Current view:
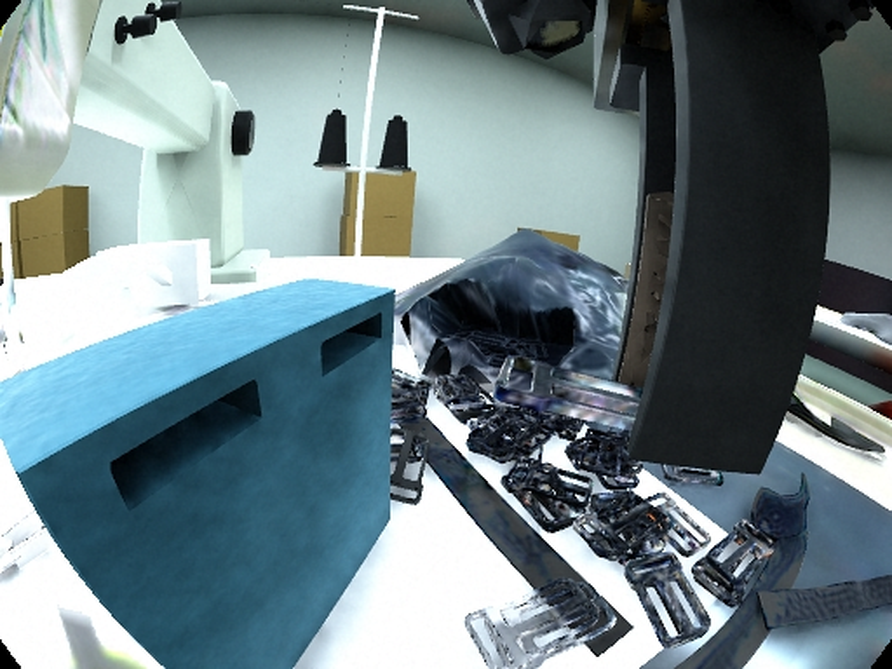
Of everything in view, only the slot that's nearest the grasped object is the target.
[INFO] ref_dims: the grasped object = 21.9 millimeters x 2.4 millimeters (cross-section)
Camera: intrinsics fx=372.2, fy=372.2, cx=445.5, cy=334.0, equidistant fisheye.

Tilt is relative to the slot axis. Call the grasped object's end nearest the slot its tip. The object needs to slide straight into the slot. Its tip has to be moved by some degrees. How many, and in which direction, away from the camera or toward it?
2 degrees, away from the camera.
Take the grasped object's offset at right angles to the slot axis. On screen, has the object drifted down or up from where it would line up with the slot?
Down
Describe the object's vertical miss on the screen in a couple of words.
Too far down
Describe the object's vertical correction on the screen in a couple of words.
Move it up
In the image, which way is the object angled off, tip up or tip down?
Tip up
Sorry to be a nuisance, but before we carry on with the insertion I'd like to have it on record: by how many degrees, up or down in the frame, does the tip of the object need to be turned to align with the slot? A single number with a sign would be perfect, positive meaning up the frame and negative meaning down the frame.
-4°
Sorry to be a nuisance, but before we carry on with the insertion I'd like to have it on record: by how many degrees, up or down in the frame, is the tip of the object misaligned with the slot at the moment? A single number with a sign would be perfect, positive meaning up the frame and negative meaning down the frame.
+4°
